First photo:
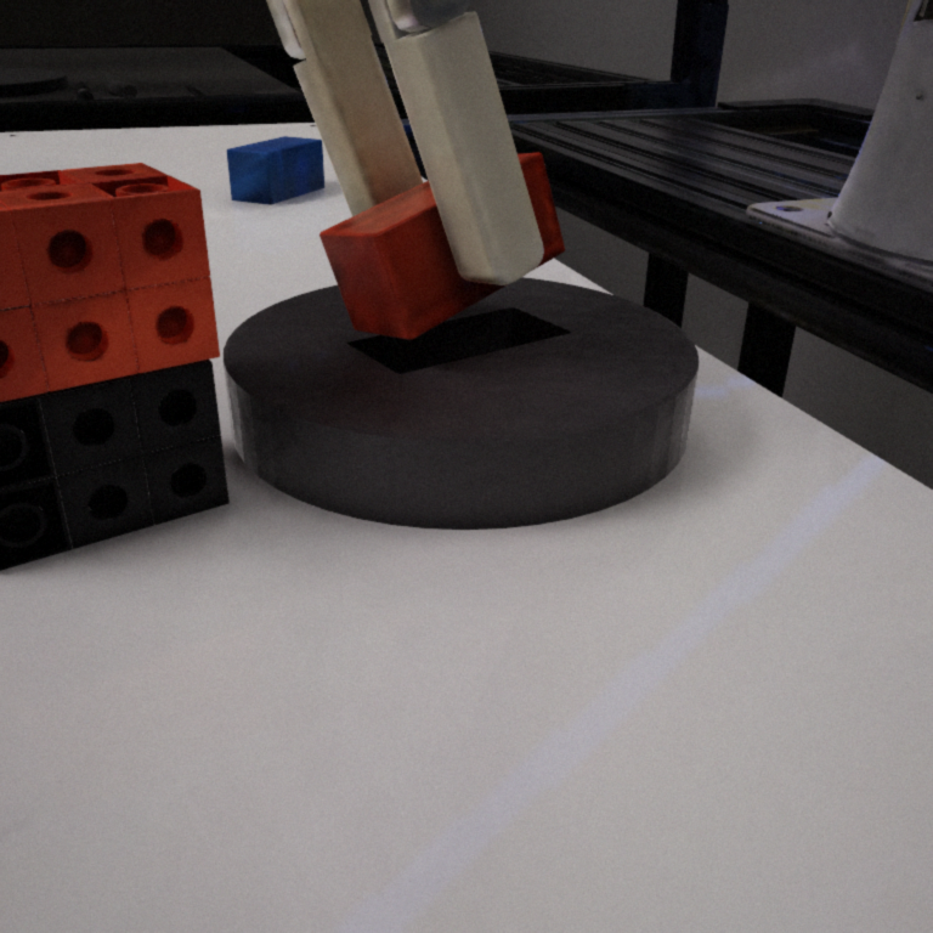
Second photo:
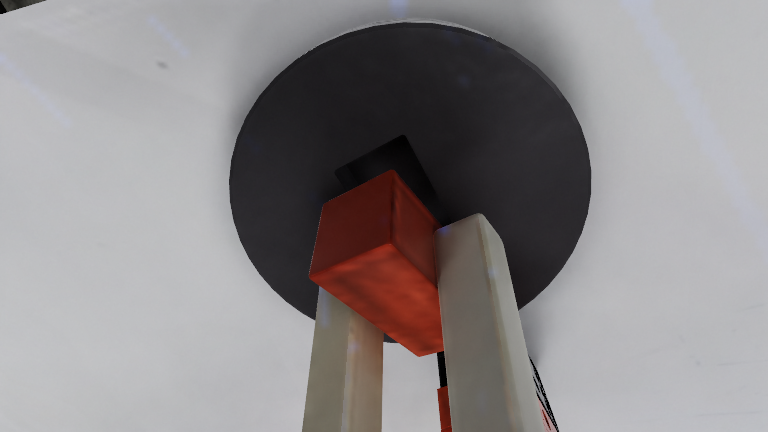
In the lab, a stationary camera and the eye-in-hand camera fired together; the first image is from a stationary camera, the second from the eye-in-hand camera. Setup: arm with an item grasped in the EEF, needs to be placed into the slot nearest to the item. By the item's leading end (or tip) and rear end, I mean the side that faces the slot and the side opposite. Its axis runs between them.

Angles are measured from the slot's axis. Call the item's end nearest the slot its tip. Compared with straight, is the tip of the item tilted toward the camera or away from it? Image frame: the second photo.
The tip is tilted 17° toward the camera.
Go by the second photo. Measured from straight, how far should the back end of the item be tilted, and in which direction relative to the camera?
17°, toward the camera
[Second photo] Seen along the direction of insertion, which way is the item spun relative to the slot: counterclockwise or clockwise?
It's spun counterclockwise.
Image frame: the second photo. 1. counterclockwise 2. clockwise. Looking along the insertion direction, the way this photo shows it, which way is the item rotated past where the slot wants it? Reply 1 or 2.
1
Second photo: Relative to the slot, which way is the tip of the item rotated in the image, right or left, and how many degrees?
Right, 2 degrees
